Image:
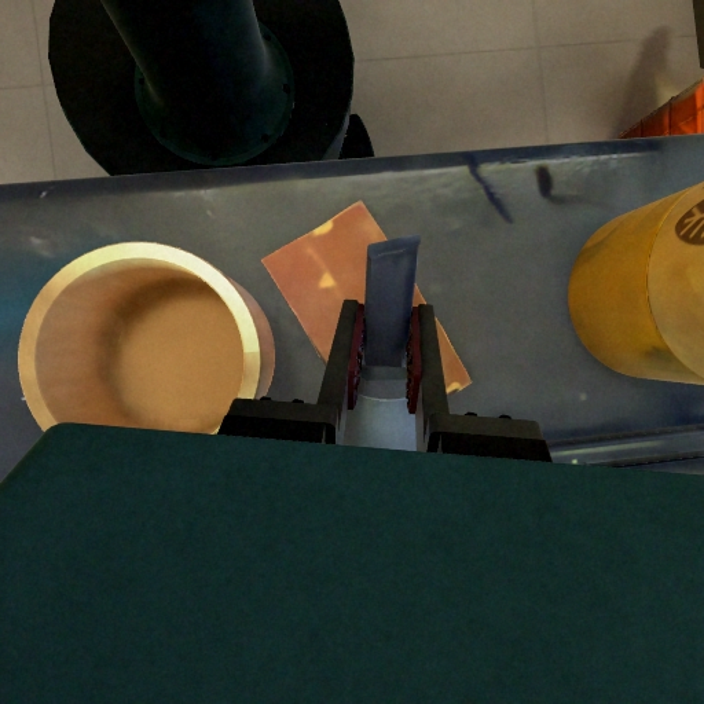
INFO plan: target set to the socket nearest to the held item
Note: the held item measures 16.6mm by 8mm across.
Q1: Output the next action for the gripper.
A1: Tilt the held item's tail end 10° to the far side, pivoting on its leading end. Turn it 8° counterclockwise, as seen from its tail end. Move the held item 1 mm right and 3 mm to the near side. Then guide it straight in.
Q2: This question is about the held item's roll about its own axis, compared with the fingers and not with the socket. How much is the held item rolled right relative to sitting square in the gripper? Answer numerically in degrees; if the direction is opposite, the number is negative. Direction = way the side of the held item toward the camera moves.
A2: 0
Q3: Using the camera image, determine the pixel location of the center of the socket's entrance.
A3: (384, 373)
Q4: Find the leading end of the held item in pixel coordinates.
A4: (383, 362)
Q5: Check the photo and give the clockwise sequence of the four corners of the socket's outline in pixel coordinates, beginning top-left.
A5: (360, 367), (405, 367), (409, 379), (361, 380)
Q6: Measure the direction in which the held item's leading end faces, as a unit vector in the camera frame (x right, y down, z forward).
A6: [-0.02, 0.78, 0.62]
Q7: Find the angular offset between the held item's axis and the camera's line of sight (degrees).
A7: 50°
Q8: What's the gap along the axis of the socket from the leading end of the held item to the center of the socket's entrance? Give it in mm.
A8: 3 mm
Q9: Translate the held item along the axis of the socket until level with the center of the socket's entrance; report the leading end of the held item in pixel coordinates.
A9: (383, 369)
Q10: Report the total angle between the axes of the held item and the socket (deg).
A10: 10°
